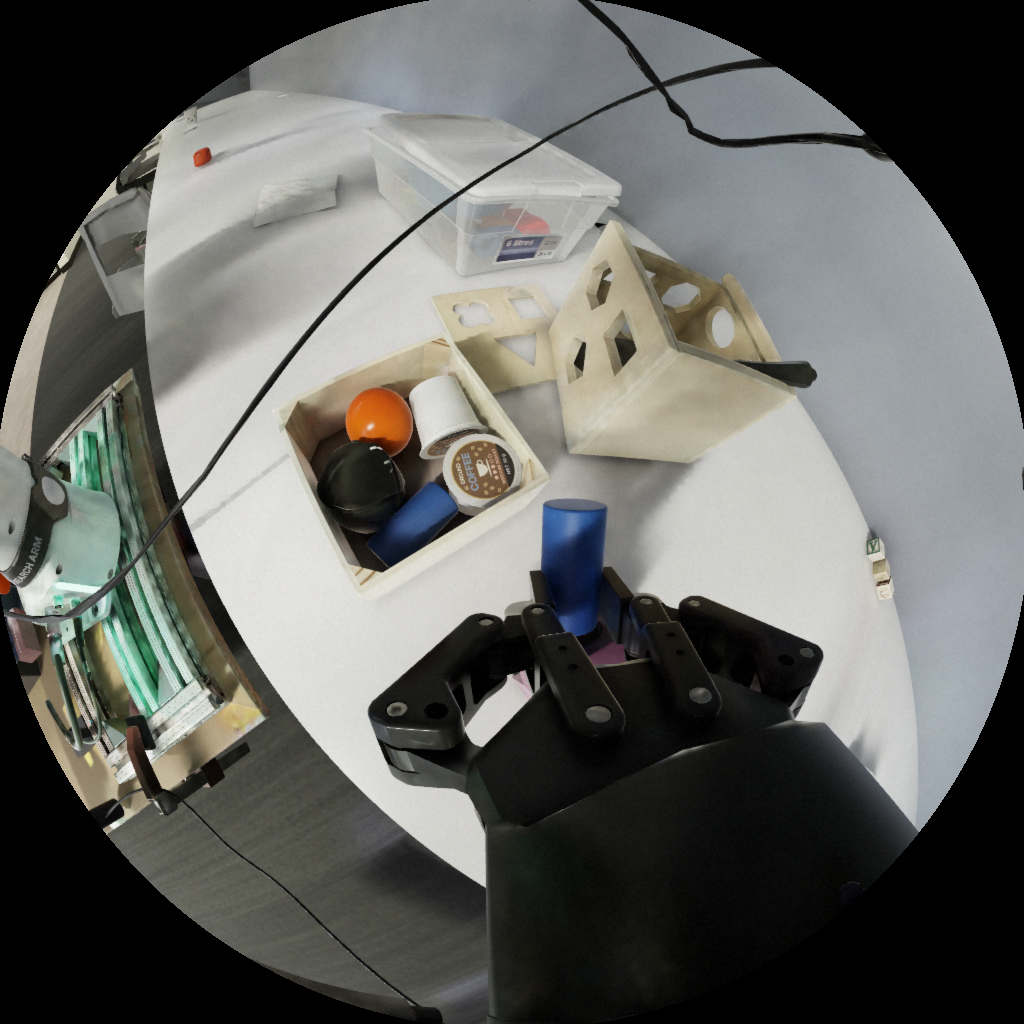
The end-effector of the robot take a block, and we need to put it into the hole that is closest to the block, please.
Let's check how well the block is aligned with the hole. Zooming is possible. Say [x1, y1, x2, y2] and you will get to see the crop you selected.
[460, 450, 680, 670]
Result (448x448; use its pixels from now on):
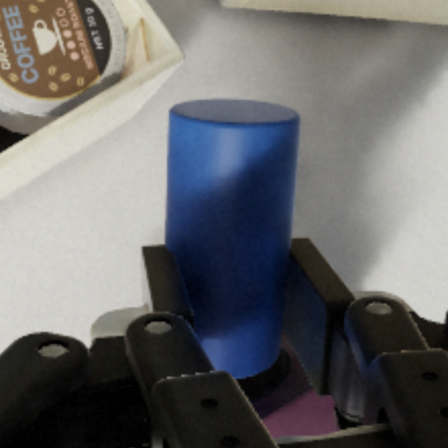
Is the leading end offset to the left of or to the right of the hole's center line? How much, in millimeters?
0 mm
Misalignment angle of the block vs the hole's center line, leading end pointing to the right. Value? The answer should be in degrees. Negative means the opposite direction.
-15.0
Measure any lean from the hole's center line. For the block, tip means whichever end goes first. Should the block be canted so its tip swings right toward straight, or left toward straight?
Right
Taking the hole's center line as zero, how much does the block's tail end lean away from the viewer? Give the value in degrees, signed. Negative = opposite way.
-1.4
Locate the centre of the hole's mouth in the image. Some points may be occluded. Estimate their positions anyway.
(226,373)
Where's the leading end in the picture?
(219,349)
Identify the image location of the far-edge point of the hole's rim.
(219,344)
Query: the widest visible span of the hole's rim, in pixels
120
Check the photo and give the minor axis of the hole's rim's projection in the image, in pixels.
62
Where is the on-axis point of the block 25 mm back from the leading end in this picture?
(226,257)
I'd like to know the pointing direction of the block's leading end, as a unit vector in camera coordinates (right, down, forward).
[-0.01, 0.98, 0.22]
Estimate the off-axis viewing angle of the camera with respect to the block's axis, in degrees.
60.1
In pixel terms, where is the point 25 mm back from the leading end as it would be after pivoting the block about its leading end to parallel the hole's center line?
(198,259)
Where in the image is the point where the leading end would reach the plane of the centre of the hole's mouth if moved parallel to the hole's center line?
(226,377)
